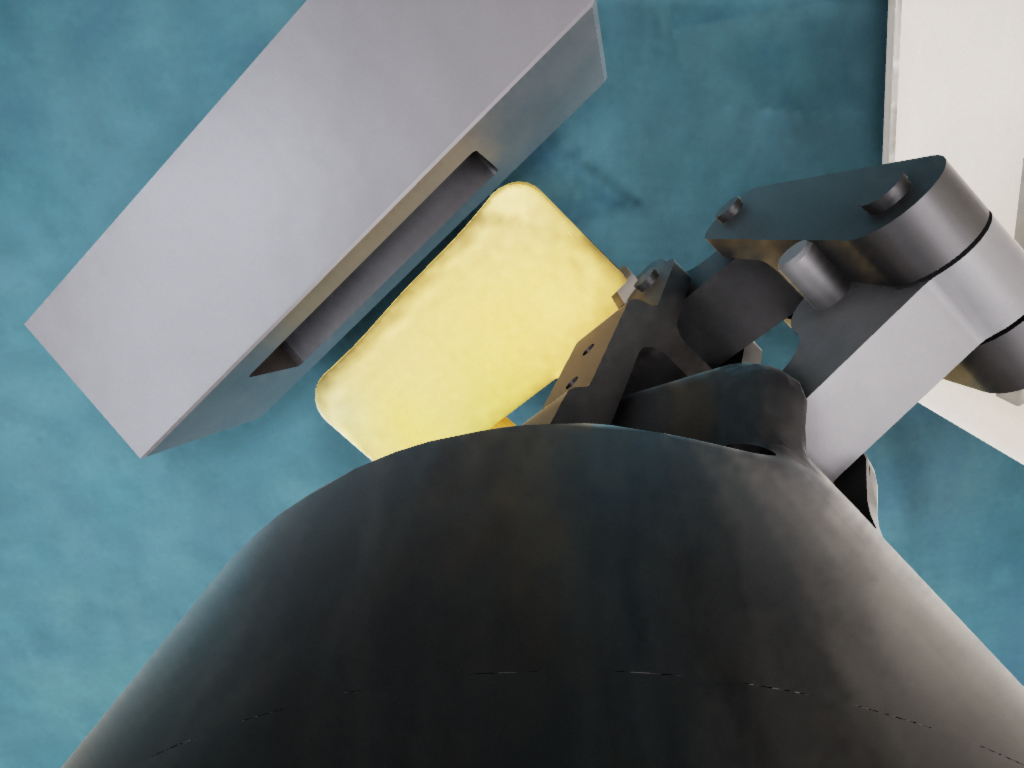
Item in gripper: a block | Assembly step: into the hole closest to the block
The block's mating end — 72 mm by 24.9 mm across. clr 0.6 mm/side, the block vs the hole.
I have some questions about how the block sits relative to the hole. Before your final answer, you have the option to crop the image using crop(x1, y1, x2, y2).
crop(110, 90, 570, 550)
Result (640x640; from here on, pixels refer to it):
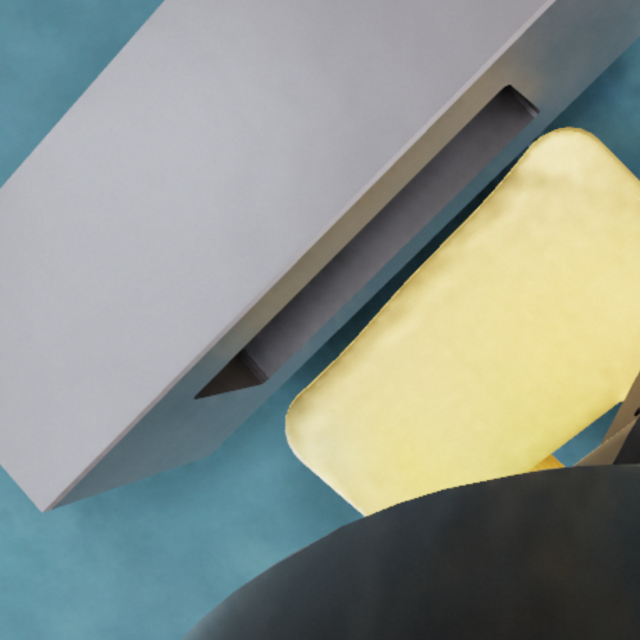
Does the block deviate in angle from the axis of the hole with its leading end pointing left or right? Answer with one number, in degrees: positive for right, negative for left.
-6
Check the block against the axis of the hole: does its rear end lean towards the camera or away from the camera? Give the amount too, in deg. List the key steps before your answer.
If it were straight, the block would be seen about 78° from end-on
It's seen about 88° from end-on
Its rear end leans 88 - 78 = 10° away from the camera, so its leading end points towards the camera
Answer: 10° away
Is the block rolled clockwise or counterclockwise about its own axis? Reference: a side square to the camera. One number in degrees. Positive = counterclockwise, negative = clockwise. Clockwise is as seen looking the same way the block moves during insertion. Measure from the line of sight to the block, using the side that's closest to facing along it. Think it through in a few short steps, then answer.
Across its leading end, its midline runs from (297, 398) to (549, 123)
Square to the camera, that would run from (288, 406) to (548, 126)
So it's rolled about 13° counterclockwise
Answer: +13
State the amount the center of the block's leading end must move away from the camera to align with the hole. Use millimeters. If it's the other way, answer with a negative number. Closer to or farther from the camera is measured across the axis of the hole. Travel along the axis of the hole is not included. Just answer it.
+0.3
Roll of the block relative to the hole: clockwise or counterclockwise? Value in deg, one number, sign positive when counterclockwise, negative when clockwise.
+1
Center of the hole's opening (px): (370, 251)
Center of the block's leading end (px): (417, 266)
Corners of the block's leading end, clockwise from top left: (545, 123), (552, 122), (316, 380), (275, 418)
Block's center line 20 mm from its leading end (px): (503, 347)
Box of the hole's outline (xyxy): [190, 82, 541, 400]
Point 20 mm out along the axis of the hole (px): (448, 339)
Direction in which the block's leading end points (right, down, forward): [-0.72, -0.67, -0.17]
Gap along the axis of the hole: 7.3 mm
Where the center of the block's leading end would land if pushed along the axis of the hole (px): (389, 234)
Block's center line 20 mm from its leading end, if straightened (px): (495, 355)
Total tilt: 12°
